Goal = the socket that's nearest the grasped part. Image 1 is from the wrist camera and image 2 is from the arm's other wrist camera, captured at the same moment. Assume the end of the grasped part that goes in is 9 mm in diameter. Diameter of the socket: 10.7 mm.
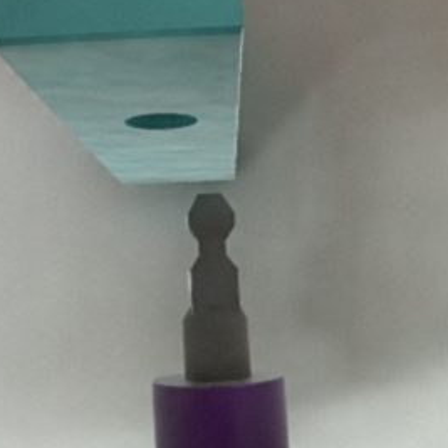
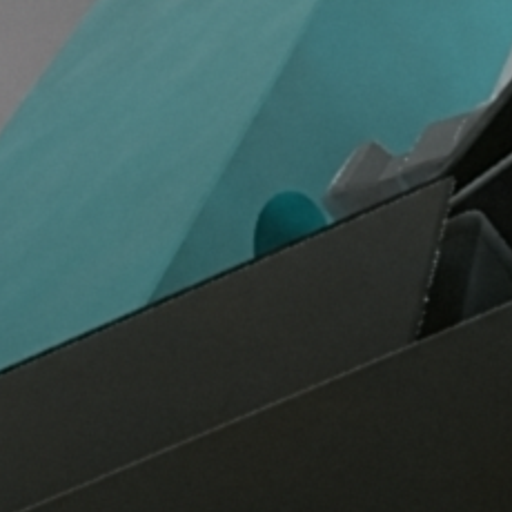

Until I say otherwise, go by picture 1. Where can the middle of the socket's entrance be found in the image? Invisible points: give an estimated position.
(161, 121)

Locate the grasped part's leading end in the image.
(208, 193)

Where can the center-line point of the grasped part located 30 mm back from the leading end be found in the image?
(220, 414)

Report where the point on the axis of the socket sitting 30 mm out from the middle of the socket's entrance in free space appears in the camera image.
(168, 333)

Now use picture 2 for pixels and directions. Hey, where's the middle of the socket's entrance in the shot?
(294, 251)

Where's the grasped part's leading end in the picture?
(336, 203)

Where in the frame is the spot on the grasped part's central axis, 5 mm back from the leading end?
(382, 189)

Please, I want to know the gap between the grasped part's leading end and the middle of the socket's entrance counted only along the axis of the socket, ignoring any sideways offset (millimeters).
11.1 mm

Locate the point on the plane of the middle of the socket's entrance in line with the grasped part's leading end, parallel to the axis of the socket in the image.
(237, 231)

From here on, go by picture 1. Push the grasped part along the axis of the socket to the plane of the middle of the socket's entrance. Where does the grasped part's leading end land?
(205, 114)

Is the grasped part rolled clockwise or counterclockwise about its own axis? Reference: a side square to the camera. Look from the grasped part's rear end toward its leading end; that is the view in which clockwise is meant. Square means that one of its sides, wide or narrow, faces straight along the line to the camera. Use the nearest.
Clockwise

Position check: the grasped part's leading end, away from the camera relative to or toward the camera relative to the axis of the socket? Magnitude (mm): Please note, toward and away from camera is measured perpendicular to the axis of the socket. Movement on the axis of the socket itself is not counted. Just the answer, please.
Toward, 3.8 mm

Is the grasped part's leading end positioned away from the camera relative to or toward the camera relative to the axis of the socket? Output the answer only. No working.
Toward

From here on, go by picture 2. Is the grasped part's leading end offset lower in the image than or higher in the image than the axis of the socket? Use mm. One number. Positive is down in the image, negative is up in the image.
-3.0
